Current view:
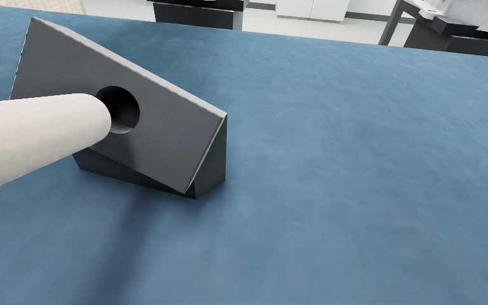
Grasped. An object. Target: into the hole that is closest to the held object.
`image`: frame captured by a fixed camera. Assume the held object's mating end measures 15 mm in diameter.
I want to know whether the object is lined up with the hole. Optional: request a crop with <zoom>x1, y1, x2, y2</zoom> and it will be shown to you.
<zoom>0, 10, 150, 160</zoom>
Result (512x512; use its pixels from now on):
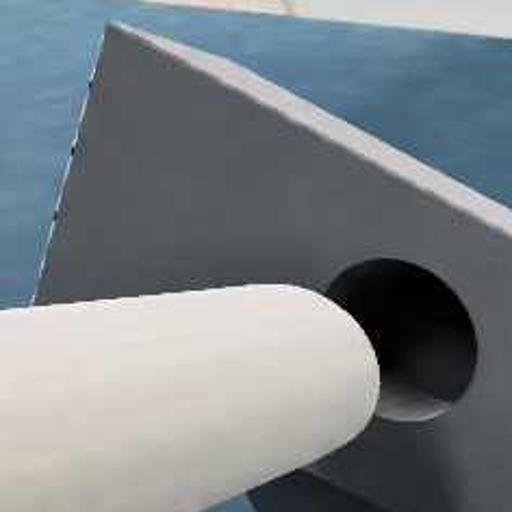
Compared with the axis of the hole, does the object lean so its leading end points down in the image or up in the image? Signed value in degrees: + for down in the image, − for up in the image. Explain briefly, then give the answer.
Leading end at (311, 366)
20 mm back along its center line: (112, 411)
If it were straight, that would be at (115, 401)
The difference has a component of 9.7 px down in the image
At about 16.12 px/mm, that's 9.7 / 16.12 = 0.6 mm
Its back end leans asin(0.6 / 20) = 2° that way, so its leading end points up in the image
Answer: -2
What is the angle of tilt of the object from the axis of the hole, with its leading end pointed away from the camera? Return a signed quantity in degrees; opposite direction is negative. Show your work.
If it were straight, the object would be seen about 34° from end-on
It's seen about 35° from end-on
Its back end leans 35 - 34 = 1° away from the camera, so its leading end points toward the camera
Answer: -1
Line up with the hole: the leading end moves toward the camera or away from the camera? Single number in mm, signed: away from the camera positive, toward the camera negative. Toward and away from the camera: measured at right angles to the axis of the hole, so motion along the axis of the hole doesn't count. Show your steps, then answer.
Leading end at (311, 366), hole at (396, 341)
Gap along the axis ≈ 9.0 mm
Pushed straight in, it lands at (369, 356)
Its miss has a component of 30.6 px away from the camera
Scale that way ≈ 9.76 px/mm
Offset = 30.6 / 9.76 = 3.1 mm
Answer: -3.1
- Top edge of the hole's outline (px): (372, 258)
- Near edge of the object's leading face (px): (385, 354)
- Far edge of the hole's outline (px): (319, 354)
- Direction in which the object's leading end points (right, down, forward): [0.04, -0.29, 0.96]
